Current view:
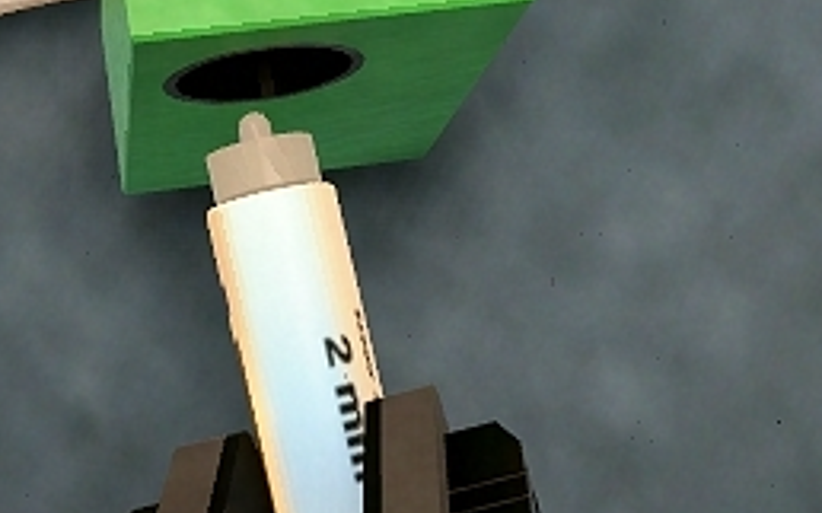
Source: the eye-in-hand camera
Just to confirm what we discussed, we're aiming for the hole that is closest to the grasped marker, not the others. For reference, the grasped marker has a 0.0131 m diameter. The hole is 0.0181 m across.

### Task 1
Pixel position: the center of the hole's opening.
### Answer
(264, 74)

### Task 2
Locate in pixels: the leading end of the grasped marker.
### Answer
(251, 112)

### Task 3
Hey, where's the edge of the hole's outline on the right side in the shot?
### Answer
(352, 61)

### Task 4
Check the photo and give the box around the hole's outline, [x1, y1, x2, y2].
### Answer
[175, 47, 352, 100]

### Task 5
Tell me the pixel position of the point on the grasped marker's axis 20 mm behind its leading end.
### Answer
(294, 305)

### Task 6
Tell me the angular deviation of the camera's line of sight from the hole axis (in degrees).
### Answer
74.6

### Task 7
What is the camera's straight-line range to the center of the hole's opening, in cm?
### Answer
19.1 cm

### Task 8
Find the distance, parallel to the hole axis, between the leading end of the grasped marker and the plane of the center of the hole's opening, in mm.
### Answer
3.7 mm

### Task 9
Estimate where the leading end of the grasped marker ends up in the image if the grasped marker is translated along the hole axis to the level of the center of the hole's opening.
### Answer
(246, 78)

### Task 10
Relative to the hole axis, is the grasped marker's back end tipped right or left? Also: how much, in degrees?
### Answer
4.2 degrees right

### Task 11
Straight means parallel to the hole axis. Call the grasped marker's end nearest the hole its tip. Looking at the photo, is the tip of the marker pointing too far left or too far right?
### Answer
It's pointing too far left.

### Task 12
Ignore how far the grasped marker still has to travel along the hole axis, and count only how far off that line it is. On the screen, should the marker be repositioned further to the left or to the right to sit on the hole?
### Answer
It should be repositioned further to the right.

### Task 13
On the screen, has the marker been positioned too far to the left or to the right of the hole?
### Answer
It has been positioned too far to the left.

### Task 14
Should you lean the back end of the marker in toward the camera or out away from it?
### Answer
toward

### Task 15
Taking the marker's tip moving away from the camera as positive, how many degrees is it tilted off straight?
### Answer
-4.8°

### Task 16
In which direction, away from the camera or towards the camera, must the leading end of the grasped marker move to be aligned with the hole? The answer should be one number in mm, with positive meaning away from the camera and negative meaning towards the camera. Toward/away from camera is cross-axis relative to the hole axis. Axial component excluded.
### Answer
-0.3
